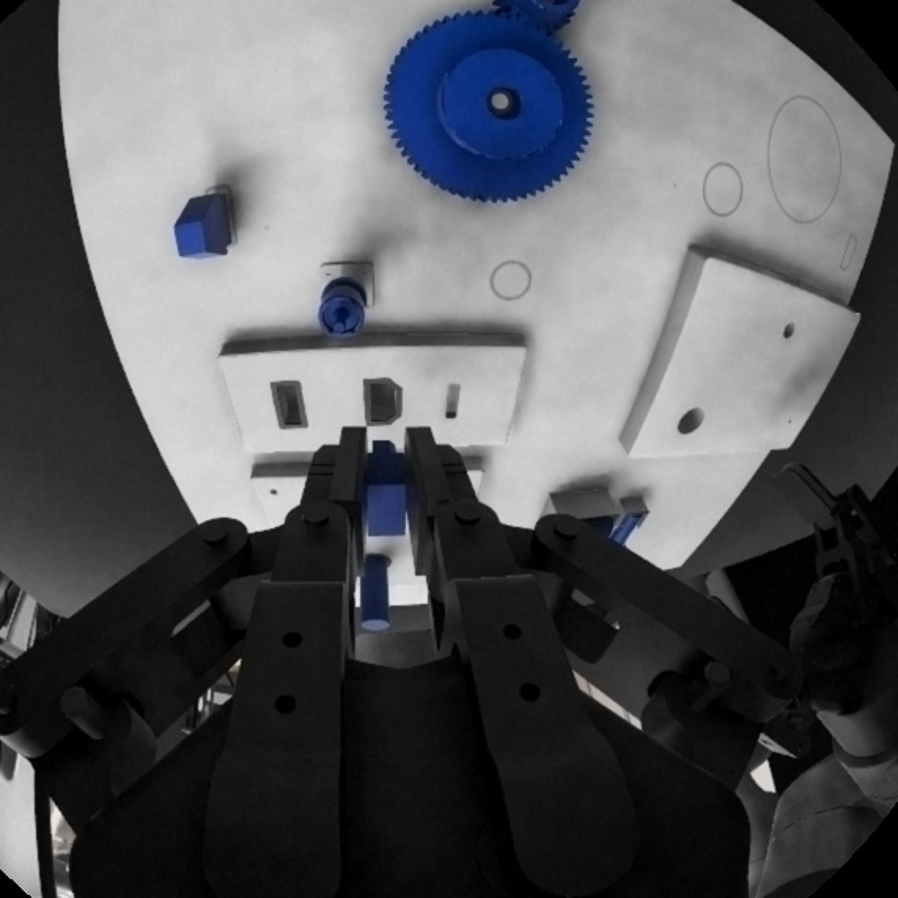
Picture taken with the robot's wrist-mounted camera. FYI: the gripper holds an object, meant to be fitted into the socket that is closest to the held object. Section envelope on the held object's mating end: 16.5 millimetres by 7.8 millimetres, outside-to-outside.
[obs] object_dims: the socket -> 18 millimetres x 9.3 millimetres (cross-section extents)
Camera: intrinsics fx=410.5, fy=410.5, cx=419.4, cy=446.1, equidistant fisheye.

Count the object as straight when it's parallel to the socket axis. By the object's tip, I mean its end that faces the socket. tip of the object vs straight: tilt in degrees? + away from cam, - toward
+8°

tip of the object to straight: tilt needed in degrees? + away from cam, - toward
-8°

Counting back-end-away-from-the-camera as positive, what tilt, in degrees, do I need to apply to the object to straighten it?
8 degrees

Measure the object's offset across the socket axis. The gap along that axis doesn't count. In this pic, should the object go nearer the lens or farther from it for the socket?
Nearer
